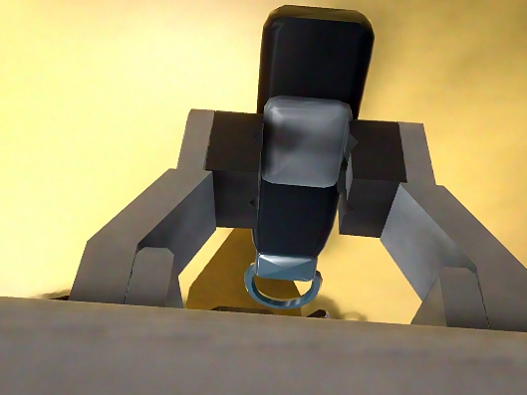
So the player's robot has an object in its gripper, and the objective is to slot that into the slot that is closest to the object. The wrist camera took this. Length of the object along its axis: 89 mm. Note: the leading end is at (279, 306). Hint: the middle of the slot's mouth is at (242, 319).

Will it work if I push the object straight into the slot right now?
No. Move the object 10 mm to the left and 3 mm further from the camera. Then slide it straight in.
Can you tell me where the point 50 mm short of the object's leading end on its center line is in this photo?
(297, 179)
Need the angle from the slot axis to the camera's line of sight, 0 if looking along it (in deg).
31.5 degrees
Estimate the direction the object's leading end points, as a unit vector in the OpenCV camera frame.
[-0.05, 0.74, 0.67]
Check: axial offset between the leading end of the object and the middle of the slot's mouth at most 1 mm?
no
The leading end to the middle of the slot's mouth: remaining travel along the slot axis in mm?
13 mm
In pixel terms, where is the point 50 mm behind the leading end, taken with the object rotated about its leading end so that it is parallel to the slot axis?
(295, 180)
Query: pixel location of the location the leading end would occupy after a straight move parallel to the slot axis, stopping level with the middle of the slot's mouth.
(276, 330)
